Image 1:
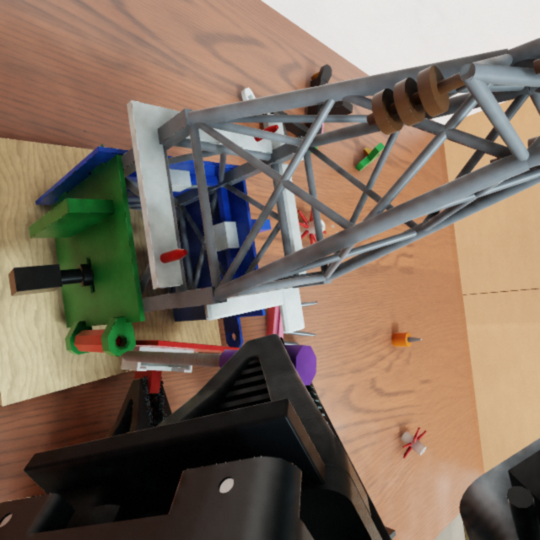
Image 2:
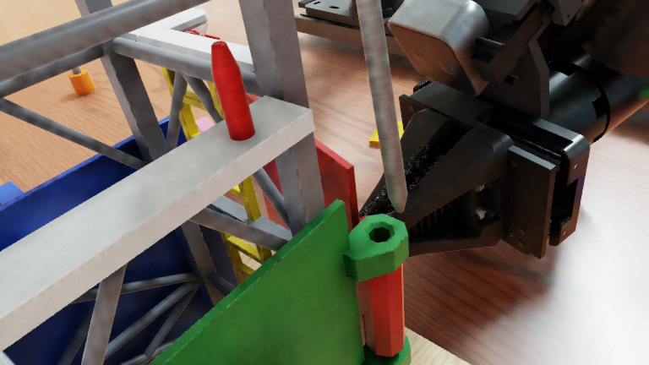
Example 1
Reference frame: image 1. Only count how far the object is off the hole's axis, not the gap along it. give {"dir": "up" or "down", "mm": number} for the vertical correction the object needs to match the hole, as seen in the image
{"dir": "up", "mm": 8.2}

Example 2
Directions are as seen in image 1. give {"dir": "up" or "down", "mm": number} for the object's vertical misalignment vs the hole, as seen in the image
{"dir": "down", "mm": 8.2}

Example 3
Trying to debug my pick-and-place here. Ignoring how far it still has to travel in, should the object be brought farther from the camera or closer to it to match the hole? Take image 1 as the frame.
Farther

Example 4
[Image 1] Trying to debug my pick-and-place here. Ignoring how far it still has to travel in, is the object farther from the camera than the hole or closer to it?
Closer

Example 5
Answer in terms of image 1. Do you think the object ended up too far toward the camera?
Yes

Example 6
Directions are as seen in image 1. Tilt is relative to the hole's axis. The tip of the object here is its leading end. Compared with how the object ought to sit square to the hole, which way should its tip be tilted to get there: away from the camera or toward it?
Away from the camera
